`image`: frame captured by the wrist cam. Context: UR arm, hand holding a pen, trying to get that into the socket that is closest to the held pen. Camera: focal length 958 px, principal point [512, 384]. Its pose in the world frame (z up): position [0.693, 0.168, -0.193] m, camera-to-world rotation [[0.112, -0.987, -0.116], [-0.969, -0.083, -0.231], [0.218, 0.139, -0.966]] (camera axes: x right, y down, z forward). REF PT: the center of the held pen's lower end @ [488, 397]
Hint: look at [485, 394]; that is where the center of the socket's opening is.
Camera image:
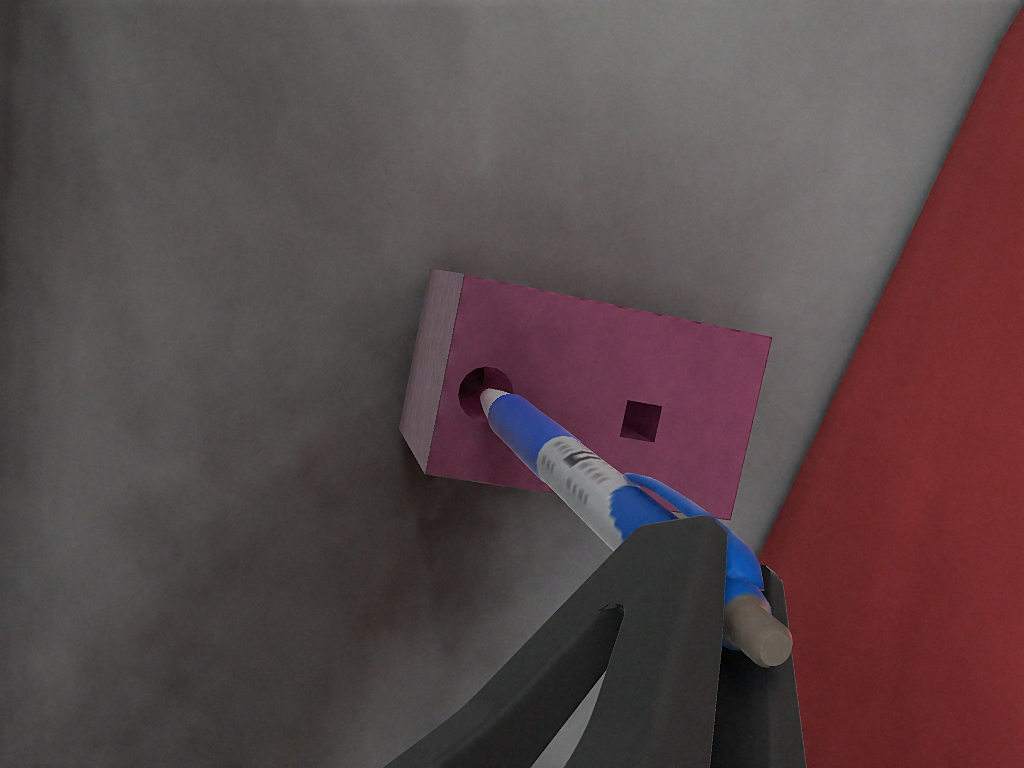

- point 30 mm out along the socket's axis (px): [512, 414]
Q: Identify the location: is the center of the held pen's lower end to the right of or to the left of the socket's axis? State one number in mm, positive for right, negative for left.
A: 0.0
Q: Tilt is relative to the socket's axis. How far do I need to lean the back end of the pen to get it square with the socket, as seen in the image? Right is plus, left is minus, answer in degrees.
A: -2°
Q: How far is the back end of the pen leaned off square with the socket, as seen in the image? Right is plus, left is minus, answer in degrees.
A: 2°
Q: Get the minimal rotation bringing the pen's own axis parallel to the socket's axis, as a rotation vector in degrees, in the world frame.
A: [-2, 2, 0]
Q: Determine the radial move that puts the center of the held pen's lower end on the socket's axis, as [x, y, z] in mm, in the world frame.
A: [0.1, 0.0, 0.0]
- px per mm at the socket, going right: 4.0
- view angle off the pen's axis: 17 degrees
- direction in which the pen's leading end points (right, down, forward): [-0.25, -0.18, 0.95]
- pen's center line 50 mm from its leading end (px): [546, 446]
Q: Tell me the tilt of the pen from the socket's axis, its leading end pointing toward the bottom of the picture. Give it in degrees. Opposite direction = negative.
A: -3
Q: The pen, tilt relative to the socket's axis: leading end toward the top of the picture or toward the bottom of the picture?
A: up
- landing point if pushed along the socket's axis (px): [485, 394]
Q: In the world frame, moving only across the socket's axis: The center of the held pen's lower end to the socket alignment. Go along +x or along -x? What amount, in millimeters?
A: +x, 0.1 mm
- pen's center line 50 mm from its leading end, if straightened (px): [538, 436]
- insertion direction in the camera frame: [-0.22, -0.14, 0.97]
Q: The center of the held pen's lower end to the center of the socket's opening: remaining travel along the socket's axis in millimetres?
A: Unclear from nearly end-on: probably 0 to 21 mm. A side view would help.
